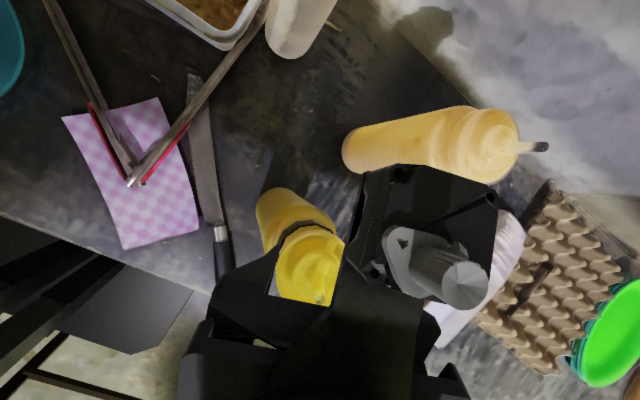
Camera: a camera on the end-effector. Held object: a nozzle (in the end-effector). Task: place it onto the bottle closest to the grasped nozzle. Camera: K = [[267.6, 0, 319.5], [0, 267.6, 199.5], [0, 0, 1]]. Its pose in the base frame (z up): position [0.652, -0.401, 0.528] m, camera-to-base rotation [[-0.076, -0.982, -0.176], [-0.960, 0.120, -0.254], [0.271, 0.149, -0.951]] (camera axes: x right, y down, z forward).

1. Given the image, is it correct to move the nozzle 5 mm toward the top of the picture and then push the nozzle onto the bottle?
Not yet. Tilt the nozzle's back end 10° to the right and 4° toward the bottom of the picture, pivoting on its leading end. Then make that move, and slide it straight on.

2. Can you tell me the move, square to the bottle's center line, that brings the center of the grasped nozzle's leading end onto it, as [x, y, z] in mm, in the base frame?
[5.5, 0.1, 0.0]

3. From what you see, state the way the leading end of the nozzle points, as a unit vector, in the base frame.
[-0.08, -0.17, -0.98]

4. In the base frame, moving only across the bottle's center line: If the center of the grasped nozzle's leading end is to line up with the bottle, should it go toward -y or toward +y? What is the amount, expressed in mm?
0 mm
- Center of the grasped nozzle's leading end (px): (314, 266)
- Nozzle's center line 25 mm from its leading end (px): (316, 280)
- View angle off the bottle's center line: 25°
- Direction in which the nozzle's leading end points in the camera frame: [-0.09, -0.09, 0.99]
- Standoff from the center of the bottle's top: 9 mm
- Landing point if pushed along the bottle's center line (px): (311, 262)
